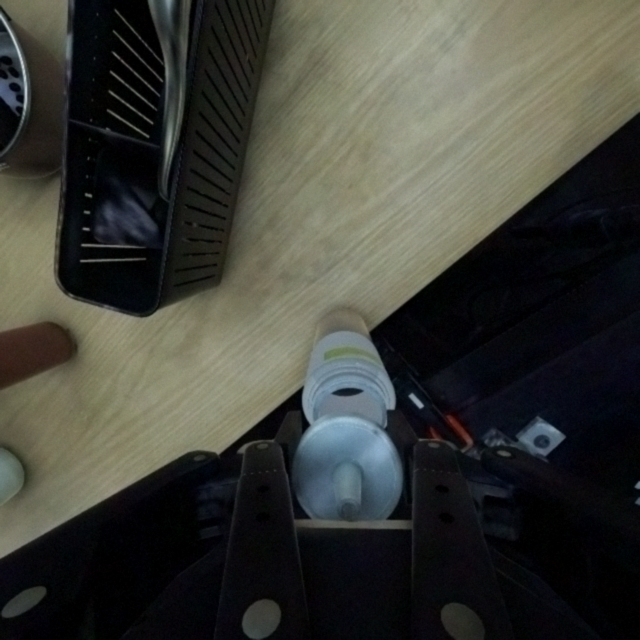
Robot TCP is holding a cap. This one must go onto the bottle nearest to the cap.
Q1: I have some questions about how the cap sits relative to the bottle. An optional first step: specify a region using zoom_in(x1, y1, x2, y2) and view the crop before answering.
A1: zoom_in(200, 300, 490, 590)
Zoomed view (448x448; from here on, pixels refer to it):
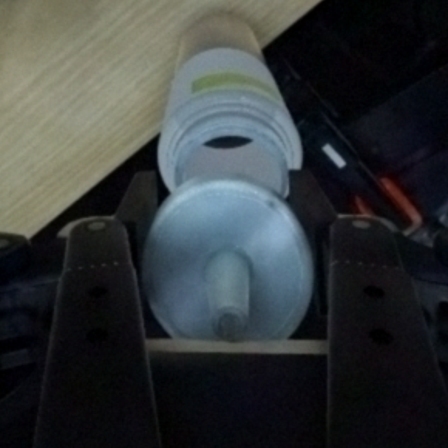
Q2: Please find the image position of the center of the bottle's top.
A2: (231, 181)
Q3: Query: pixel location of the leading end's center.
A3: (225, 252)
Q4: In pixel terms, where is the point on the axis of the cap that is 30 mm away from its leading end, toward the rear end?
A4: (229, 314)
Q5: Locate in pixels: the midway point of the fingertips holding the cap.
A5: (223, 202)
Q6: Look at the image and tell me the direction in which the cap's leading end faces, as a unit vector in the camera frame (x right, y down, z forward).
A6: [0.07, 0.12, 0.99]
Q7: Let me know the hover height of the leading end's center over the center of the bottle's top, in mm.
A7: 25.1 mm
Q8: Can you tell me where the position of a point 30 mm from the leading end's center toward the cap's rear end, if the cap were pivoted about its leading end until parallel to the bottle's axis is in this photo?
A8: (233, 368)
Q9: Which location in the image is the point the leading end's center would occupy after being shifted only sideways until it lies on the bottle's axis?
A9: (237, 237)
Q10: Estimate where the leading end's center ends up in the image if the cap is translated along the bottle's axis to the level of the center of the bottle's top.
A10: (222, 194)
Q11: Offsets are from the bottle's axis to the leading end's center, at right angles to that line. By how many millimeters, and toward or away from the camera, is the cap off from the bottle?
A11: 4.3 mm away from the camera.
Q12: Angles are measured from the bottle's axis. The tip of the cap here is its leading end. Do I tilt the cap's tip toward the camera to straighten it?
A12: Yes.
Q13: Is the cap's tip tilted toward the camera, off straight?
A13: No.
